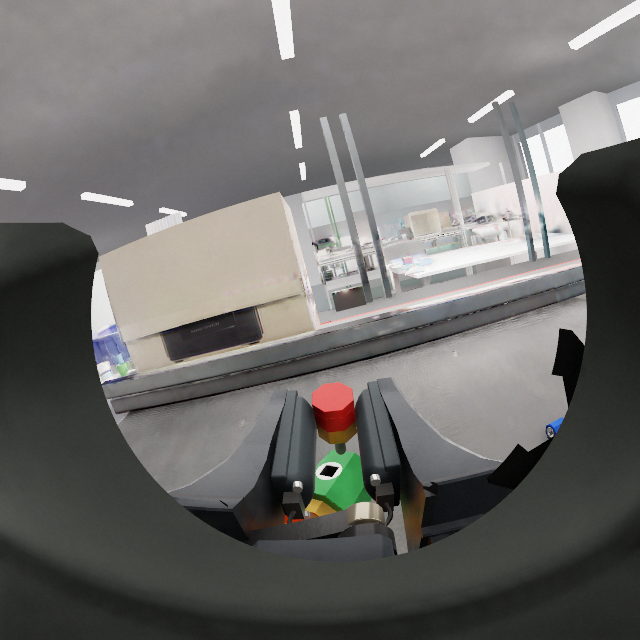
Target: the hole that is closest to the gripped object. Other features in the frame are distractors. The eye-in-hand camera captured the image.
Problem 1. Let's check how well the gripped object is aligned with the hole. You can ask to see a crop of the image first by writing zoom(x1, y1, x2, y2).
zoom(290, 390, 410, 510)
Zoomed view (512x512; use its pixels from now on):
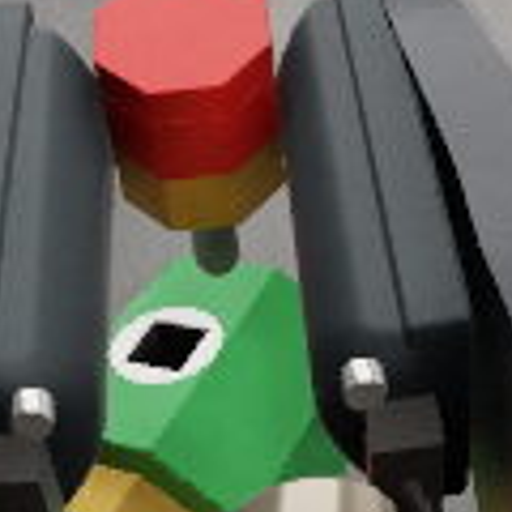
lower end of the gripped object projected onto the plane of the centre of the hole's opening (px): (237, 331)
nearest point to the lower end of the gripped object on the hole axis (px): (145, 279)
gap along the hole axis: 10 mm
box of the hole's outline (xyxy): [126, 321, 205, 368]
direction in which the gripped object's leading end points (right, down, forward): [0.14, 0.86, 0.50]
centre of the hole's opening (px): (166, 344)
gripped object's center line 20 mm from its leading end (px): (200, 147)
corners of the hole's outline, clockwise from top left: (155, 321), (205, 330), (177, 368), (126, 358)

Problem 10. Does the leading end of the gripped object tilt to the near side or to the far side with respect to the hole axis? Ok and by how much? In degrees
far side, 17°

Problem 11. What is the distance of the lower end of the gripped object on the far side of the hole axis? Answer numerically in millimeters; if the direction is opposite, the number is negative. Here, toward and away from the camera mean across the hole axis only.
-1

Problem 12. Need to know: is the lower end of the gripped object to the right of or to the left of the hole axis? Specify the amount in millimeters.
right, 8 mm

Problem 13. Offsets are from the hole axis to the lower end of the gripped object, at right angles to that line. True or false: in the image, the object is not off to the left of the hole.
True

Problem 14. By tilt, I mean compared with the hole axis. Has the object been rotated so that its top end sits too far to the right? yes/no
yes
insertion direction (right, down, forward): [0.24, 0.94, 0.23]
